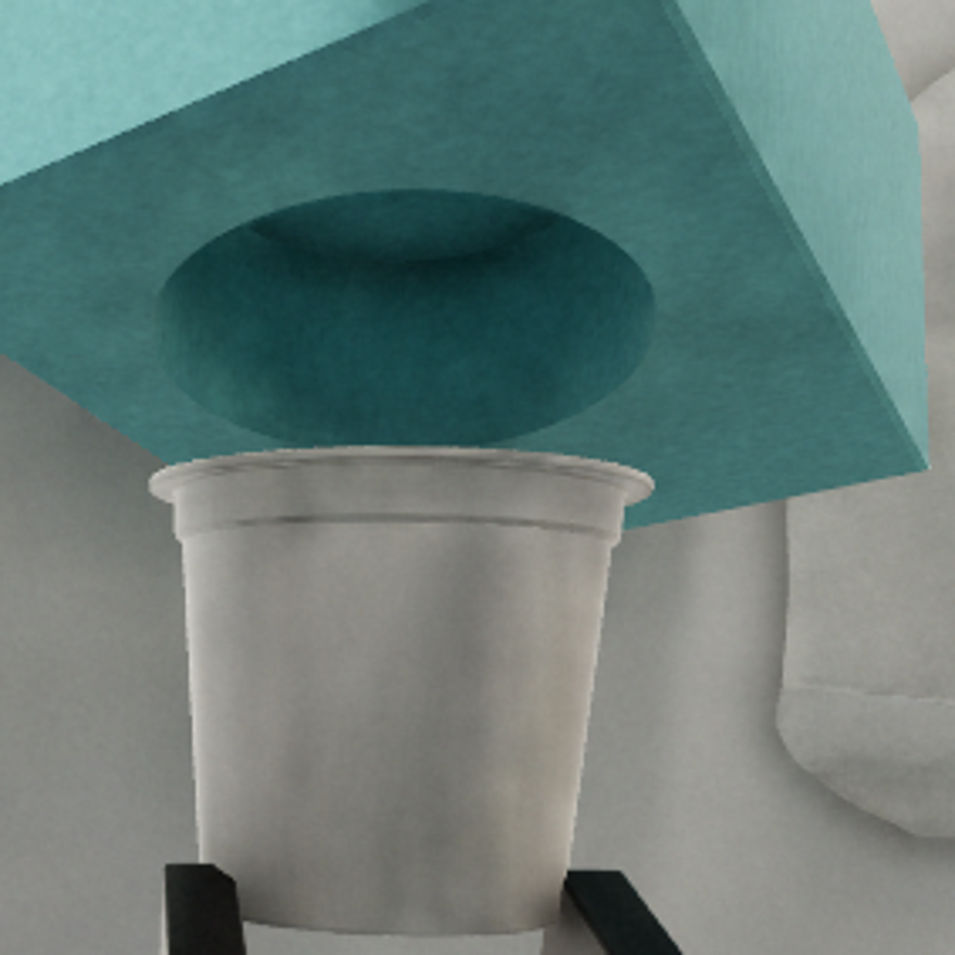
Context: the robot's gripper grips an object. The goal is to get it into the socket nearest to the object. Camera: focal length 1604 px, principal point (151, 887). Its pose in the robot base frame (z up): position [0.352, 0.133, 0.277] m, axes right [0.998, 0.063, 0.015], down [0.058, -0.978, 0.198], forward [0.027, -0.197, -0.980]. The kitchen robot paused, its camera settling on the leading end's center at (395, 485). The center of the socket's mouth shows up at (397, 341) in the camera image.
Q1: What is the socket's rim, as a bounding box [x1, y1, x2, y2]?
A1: [150, 189, 657, 453]
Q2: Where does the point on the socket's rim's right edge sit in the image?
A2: (653, 337)
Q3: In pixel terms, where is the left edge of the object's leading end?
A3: (151, 484)
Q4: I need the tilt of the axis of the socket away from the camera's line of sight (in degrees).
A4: 60°
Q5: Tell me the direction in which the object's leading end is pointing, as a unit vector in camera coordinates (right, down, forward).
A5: [0.02, -0.99, -0.11]
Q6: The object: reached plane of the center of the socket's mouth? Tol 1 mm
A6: No
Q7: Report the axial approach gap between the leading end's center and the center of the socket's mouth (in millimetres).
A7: 19.9 mm
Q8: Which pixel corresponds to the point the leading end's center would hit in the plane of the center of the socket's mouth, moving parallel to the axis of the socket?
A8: (401, 307)
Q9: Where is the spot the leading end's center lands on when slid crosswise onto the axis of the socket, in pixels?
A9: (391, 513)
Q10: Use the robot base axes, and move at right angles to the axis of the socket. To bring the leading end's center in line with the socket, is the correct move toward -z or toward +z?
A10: -z
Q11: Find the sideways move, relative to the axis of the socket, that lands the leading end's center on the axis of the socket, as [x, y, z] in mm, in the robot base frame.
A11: [0.9, -2.5, -6.3]
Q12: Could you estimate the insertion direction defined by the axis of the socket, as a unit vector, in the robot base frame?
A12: [0.01, 0.93, -0.37]
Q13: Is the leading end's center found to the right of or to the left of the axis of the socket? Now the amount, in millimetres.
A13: Right, 0.3 mm
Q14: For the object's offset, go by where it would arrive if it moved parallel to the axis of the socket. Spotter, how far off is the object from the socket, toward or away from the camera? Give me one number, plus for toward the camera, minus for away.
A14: +6.8 mm
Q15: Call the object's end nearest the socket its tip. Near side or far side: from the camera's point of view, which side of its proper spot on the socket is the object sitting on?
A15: Near side
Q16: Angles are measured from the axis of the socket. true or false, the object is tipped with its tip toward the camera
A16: true
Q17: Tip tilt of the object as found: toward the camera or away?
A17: As found, the tip is tilted 17° toward the camera.
